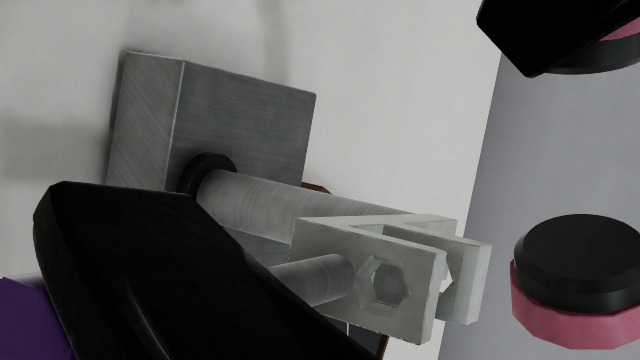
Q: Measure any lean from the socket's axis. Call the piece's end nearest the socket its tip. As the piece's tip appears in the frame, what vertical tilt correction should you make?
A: Tip tilted down
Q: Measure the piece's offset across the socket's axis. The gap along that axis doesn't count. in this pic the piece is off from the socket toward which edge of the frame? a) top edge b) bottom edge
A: a
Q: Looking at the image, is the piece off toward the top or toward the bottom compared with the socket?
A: It's off toward the top of the image.
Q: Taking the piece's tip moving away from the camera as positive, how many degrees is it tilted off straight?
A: -2°
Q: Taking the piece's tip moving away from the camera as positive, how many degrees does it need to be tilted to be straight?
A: 2°
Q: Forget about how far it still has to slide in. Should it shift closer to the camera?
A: Yes
